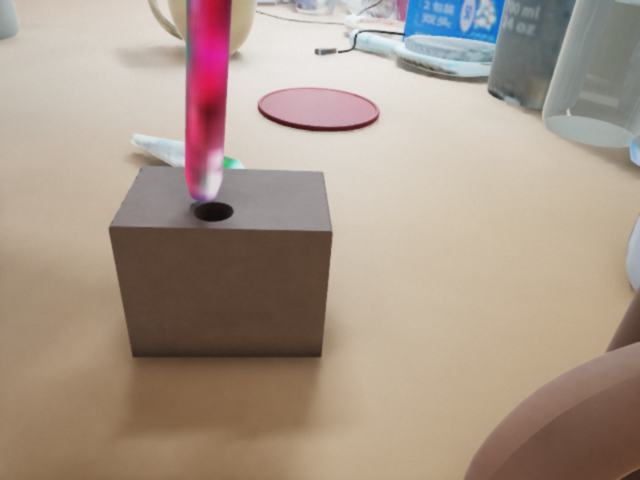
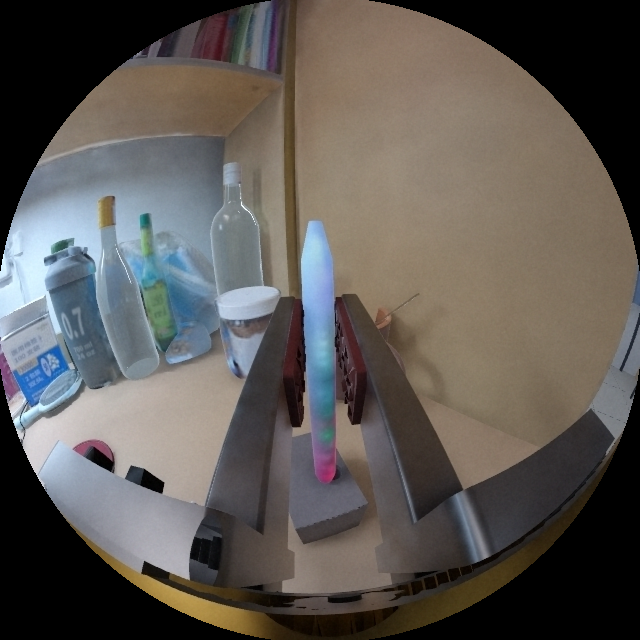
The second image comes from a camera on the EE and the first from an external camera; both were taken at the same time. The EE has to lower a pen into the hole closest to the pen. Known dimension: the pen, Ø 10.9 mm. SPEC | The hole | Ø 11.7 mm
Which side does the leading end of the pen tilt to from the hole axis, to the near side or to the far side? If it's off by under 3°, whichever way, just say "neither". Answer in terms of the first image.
neither
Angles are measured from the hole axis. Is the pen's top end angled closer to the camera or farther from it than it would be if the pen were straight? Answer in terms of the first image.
It's angled closer to the camera.
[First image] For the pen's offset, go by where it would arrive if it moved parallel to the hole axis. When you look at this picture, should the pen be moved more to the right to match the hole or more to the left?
right
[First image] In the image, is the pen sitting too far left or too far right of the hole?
Left
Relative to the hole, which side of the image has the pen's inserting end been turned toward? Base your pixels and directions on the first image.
Left
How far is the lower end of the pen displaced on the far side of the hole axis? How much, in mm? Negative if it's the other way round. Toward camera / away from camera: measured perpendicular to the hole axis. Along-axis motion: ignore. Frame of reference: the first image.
5.9
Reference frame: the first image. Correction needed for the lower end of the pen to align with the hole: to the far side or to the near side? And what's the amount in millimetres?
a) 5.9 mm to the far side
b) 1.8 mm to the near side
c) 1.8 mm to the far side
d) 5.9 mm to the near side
d
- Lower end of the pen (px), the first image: (203, 194)
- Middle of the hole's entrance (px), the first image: (213, 211)
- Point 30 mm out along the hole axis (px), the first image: (208, 114)
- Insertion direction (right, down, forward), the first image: [-0.06, 0.84, 0.54]
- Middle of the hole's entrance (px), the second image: (331, 471)
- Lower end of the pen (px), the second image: (325, 477)
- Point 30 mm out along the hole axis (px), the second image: (332, 444)
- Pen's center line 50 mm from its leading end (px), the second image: (322, 416)
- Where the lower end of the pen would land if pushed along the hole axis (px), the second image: (325, 479)
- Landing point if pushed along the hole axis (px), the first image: (203, 202)
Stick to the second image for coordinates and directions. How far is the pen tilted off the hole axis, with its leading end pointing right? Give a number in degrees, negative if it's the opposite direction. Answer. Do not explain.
0.9
